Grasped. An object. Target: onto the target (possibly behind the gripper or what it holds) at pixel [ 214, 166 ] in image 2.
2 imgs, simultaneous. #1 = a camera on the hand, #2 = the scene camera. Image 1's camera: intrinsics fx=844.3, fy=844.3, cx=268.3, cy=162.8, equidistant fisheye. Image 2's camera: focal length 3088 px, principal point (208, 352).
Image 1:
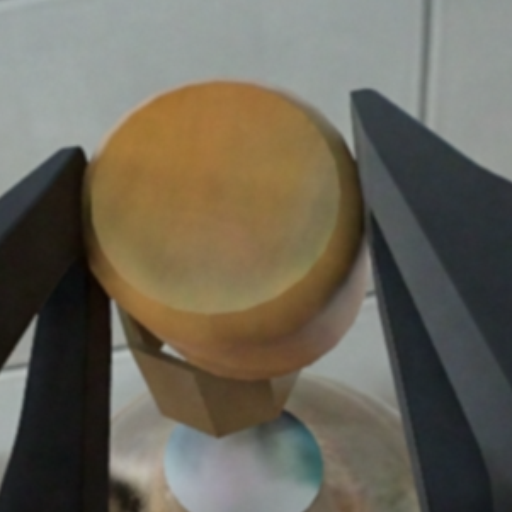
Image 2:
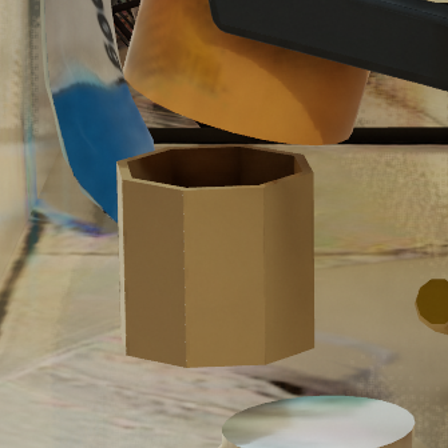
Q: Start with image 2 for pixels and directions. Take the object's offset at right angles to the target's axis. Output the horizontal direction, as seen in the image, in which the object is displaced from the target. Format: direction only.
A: right
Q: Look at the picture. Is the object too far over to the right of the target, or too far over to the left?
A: right
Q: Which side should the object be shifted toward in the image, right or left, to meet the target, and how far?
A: Left, 3 mm
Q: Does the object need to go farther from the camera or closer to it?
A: Closer to the camera, by 8 mm.
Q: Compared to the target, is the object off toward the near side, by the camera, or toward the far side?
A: Toward the far side, 8 mm.
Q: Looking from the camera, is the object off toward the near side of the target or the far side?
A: Far side
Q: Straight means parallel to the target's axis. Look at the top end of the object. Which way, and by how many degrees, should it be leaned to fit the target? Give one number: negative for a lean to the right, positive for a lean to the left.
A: +16°
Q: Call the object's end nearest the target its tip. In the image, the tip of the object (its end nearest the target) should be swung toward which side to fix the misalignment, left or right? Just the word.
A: right
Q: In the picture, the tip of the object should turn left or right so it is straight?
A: right
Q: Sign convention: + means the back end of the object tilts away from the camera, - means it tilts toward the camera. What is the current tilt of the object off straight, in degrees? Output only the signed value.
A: -4
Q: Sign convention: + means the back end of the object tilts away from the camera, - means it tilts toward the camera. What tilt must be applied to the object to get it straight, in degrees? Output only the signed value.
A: +4
